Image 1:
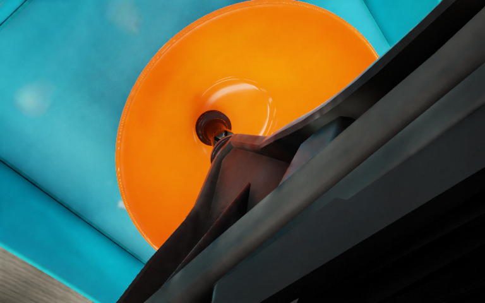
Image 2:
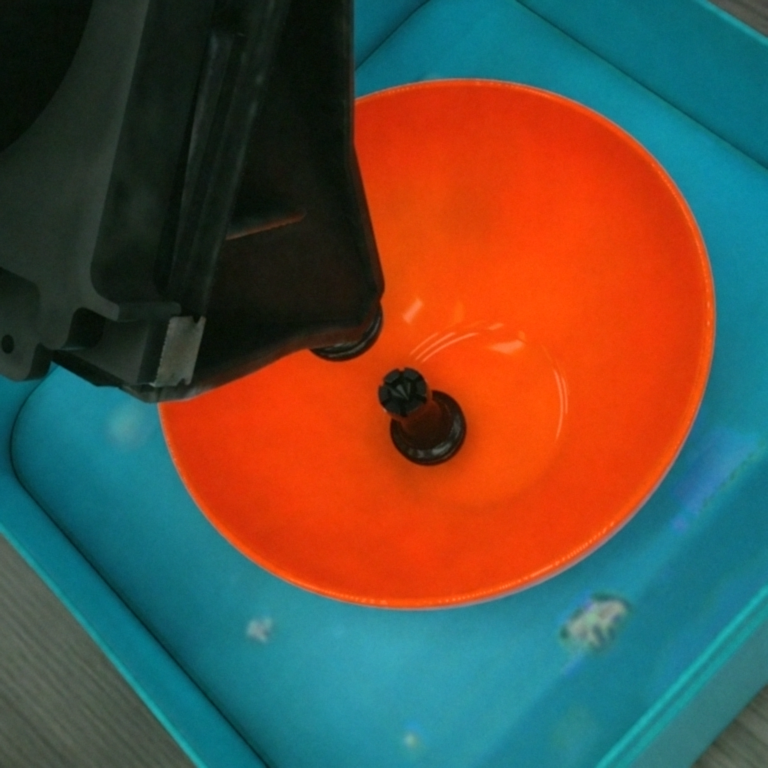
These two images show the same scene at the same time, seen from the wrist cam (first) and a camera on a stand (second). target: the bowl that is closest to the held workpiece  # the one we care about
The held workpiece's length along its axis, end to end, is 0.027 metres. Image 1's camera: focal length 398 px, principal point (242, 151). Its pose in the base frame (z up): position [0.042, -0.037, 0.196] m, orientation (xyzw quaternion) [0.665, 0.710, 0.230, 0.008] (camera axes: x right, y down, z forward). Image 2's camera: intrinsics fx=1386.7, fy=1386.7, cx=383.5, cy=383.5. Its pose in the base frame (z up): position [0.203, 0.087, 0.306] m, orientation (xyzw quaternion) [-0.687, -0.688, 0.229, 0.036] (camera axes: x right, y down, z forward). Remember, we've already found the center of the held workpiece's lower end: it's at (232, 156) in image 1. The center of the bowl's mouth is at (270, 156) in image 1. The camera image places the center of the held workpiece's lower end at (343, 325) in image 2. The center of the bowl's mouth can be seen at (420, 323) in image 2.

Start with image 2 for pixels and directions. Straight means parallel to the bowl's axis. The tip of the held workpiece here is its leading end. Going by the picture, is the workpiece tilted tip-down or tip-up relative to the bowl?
tip-down
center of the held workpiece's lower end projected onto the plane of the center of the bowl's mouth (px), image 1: (231, 156)
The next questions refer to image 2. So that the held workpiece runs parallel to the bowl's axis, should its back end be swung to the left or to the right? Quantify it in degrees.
1 deg left
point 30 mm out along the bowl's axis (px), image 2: (379, 255)
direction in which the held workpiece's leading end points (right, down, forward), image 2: [0.24, 0.43, 0.87]
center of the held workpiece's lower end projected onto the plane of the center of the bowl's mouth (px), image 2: (344, 327)
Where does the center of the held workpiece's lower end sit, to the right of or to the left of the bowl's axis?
left
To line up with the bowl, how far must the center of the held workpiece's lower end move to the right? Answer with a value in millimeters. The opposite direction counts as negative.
15.7
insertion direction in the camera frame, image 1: [-0.30, -0.34, 0.89]
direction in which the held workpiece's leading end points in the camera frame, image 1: [-0.32, -0.27, 0.91]
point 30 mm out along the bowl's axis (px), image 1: (304, 189)
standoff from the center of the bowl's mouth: 1.0 mm
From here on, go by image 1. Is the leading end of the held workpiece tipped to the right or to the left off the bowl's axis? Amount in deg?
2 deg left
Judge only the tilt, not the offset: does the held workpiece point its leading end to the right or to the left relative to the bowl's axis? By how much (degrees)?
2 deg left
